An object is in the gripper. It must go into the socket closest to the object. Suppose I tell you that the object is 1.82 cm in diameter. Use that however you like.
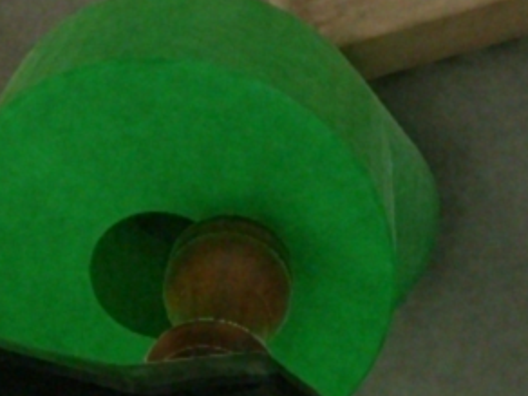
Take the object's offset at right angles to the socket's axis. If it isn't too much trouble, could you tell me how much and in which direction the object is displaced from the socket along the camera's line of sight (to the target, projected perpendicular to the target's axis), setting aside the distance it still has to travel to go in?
4.9 mm toward the camera
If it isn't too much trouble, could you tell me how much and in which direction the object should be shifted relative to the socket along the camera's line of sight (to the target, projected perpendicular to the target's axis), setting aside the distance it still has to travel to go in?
4.9 mm away from the camera
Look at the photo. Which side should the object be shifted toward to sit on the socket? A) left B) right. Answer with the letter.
A
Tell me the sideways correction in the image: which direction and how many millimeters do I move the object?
Left, 9.9 mm
